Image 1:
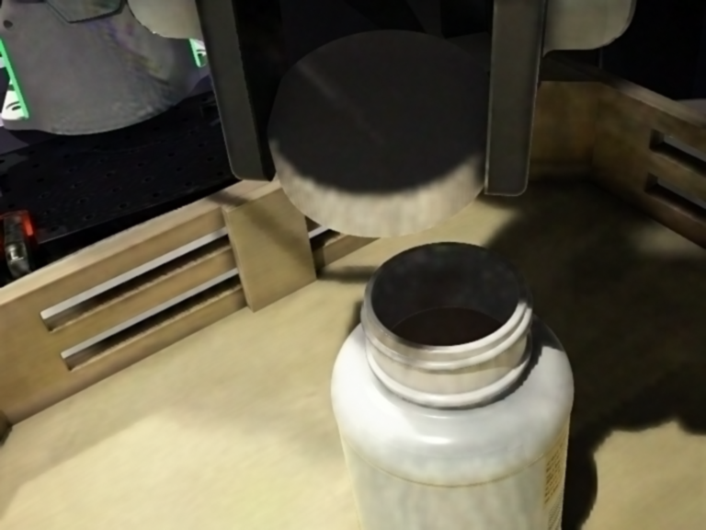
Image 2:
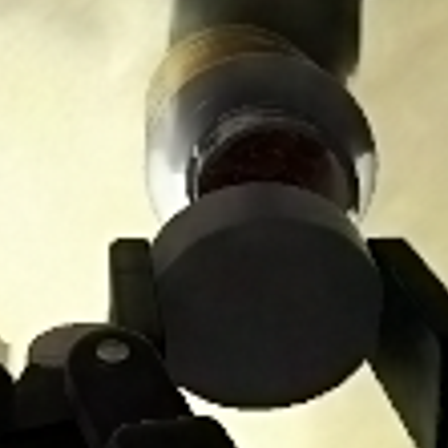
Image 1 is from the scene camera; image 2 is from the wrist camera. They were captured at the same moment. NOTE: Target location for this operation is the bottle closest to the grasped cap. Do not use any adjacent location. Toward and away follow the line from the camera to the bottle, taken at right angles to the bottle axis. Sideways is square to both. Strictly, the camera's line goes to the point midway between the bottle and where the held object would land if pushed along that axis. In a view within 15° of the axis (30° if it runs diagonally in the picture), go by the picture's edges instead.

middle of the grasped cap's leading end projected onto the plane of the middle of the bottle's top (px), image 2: (233, 214)
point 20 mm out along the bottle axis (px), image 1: (439, 218)
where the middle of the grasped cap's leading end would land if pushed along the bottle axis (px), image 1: (401, 300)
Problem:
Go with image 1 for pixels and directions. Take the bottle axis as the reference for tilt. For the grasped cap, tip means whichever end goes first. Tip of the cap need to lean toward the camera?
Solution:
Yes
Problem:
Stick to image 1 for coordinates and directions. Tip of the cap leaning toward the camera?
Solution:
No
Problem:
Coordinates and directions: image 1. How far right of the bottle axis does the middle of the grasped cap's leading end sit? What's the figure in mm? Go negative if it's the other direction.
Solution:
-9.4
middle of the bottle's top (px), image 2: (275, 200)
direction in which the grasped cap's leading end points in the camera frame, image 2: [0.00, -0.41, 0.91]
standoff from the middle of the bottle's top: 38.3 mm
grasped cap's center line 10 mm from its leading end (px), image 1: (380, 110)
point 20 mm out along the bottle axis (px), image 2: (289, 230)
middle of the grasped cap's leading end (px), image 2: (254, 280)
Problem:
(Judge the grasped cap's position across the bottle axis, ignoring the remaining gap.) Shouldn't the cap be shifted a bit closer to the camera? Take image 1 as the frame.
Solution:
No
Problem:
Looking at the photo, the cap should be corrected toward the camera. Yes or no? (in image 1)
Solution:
No
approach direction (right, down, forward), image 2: [0.07, -0.16, 0.99]
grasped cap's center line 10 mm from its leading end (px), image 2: (264, 317)
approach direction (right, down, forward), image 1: [0.12, 0.76, 0.64]
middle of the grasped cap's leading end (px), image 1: (384, 148)
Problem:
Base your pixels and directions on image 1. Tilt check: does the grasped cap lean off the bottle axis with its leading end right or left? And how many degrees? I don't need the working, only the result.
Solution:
left, 1°
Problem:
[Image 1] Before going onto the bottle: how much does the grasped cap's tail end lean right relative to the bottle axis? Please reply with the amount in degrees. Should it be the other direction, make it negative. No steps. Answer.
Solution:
+1
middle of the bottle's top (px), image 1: (444, 292)
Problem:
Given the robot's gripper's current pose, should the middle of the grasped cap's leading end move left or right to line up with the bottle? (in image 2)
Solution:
right
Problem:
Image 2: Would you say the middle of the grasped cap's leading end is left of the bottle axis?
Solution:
yes
